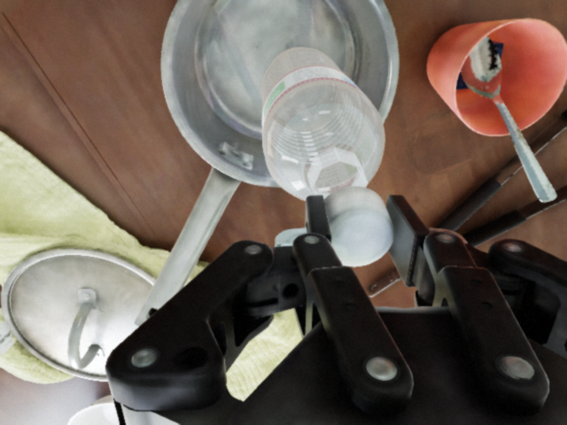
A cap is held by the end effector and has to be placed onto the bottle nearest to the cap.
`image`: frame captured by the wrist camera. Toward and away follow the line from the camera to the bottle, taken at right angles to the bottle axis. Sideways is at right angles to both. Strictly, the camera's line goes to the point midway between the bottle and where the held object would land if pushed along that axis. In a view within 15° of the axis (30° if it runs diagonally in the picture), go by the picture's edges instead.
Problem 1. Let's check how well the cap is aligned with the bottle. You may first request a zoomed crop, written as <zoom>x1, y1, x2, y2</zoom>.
<zoom>270, 90, 430, 250</zoom>
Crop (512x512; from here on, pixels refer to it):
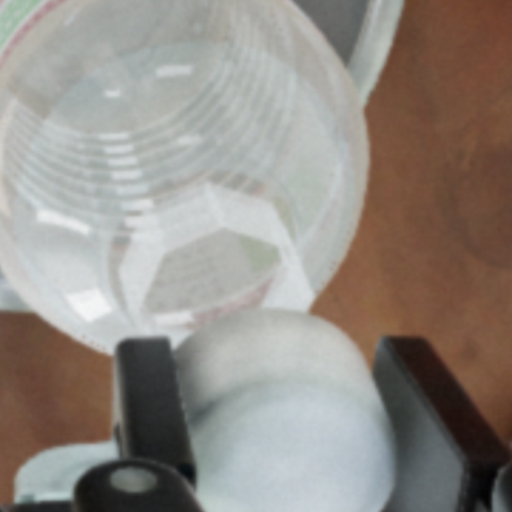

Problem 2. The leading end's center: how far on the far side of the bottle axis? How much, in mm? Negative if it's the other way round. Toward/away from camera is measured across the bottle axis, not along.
13.1

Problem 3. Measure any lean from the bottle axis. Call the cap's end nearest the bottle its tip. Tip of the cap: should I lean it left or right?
Left.

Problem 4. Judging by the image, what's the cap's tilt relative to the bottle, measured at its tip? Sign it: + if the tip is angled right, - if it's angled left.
3°

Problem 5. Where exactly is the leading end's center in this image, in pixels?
(259, 405)

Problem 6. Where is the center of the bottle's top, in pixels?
(221, 304)

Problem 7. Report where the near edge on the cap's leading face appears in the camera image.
(223, 314)

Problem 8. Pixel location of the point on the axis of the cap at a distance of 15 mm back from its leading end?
(278, 470)

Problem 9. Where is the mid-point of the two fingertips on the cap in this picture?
(259, 401)

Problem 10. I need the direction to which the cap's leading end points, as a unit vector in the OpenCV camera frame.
[-0.01, -0.52, 0.85]

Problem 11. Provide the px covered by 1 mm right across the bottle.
7.6

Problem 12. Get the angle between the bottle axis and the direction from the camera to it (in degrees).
28°

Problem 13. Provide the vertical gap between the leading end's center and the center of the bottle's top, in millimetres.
6.1 mm

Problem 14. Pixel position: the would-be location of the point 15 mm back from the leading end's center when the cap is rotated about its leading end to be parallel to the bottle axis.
(283, 466)

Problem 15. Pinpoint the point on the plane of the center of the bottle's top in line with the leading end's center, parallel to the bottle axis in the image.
(250, 383)
